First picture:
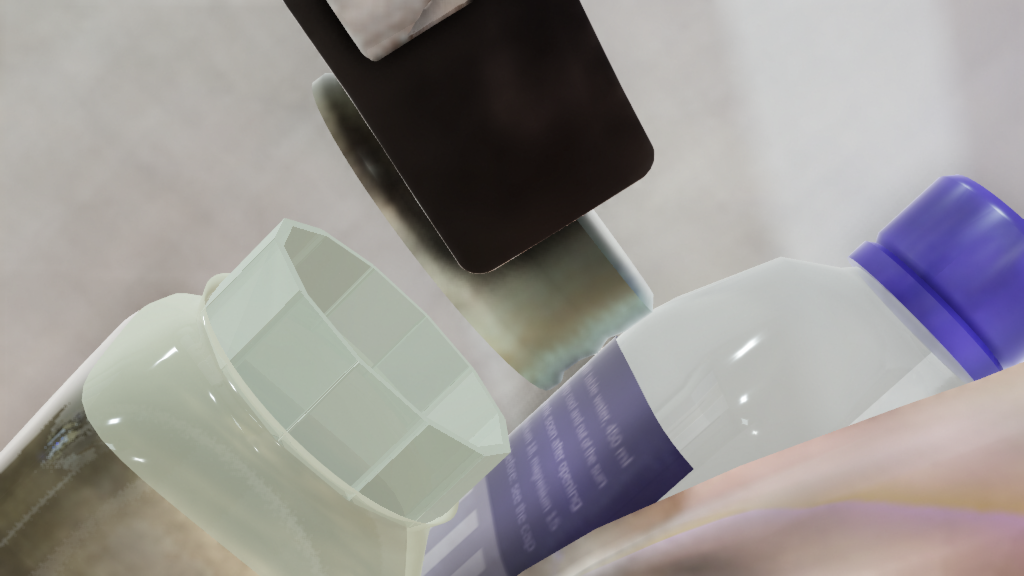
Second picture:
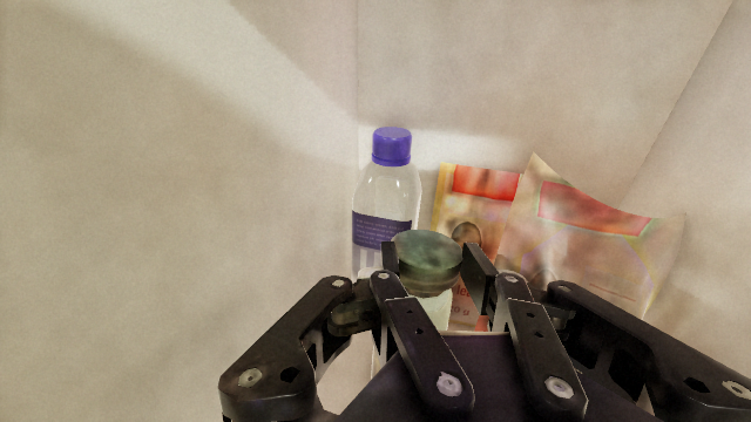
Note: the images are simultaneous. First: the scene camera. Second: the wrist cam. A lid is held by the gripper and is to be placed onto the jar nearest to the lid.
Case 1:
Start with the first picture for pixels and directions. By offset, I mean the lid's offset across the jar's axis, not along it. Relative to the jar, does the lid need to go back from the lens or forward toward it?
Back from the lens, 1.5 mm.
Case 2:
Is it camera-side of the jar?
Yes.
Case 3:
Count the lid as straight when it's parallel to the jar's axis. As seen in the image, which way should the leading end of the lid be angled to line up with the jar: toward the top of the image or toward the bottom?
bottom
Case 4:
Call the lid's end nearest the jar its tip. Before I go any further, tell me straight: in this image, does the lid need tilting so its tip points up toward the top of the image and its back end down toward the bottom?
No
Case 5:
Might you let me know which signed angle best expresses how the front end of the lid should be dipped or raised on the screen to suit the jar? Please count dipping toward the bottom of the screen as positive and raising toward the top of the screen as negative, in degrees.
+8°
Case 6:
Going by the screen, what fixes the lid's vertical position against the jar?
Bring it lower
